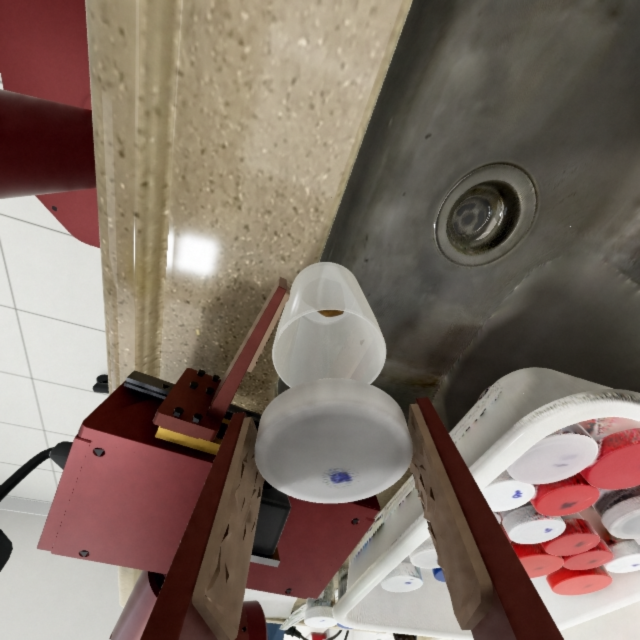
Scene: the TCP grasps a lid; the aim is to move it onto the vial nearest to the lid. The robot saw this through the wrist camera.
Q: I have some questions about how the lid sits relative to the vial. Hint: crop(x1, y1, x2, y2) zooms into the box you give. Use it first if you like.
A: crop(220, 270, 460, 510)
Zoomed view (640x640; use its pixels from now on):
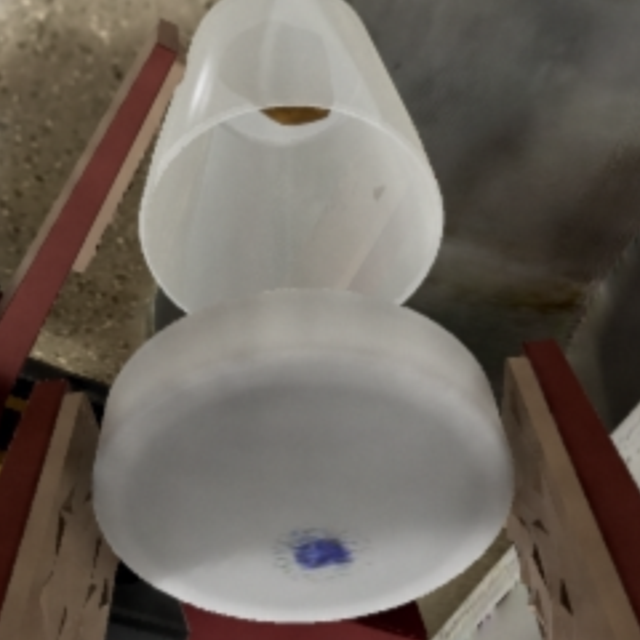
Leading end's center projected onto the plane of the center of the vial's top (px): [292, 302]
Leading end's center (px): [299, 435]

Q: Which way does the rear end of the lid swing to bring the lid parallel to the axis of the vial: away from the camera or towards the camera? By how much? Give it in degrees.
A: Away, 1°
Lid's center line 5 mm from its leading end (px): [301, 474]
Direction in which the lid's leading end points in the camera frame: [-0.01, -0.48, 0.88]
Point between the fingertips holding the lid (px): [300, 439]
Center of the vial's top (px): [291, 235]

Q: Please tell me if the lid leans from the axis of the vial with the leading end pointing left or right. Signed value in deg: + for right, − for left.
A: 0
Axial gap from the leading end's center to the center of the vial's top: 21.3 mm
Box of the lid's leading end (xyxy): [104, 286, 494, 550]

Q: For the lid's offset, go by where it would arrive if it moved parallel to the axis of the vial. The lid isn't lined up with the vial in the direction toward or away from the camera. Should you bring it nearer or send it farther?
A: Nearer

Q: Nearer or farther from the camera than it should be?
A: farther
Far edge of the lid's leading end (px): [305, 550]
